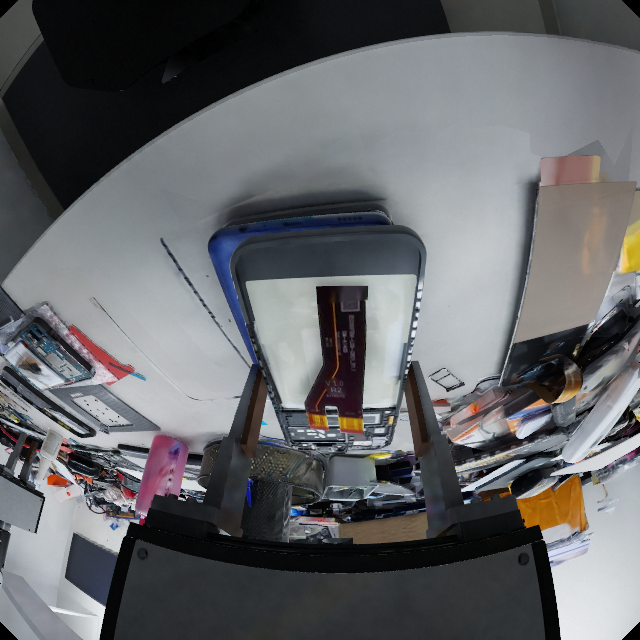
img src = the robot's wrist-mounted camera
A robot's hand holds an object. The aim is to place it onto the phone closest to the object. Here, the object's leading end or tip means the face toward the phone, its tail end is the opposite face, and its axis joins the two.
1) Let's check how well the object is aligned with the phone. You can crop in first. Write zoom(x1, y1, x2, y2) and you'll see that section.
zoom(120, 120, 500, 500)
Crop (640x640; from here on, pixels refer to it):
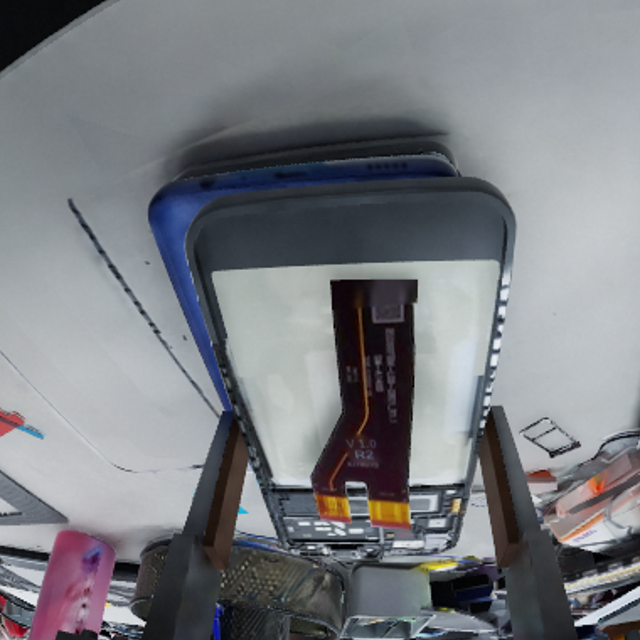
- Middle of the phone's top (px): (333, 409)
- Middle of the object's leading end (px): (362, 427)
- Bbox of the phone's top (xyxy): [138, 170, 462, 517]
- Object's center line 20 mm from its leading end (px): (361, 481)
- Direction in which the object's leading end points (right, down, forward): [0.05, -0.65, 0.76]
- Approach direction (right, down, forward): [0.02, -0.70, 0.71]
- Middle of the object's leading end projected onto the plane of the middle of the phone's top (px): (362, 410)
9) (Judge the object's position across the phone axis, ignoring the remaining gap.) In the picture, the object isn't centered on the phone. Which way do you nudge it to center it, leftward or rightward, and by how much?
Leftward, 9 mm
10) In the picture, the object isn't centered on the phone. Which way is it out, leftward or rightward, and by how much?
Rightward, 9 mm
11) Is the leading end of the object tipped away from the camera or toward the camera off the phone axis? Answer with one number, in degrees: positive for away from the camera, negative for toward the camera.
4
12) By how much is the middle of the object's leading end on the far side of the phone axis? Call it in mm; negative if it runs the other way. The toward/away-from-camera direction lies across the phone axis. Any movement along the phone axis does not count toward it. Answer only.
0
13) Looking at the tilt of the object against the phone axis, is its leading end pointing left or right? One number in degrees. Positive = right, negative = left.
1
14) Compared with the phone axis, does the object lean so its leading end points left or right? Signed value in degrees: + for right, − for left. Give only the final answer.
1
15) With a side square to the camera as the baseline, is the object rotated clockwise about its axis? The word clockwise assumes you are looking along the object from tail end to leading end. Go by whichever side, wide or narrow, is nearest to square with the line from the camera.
No
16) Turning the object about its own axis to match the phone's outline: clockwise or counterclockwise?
Counterclockwise
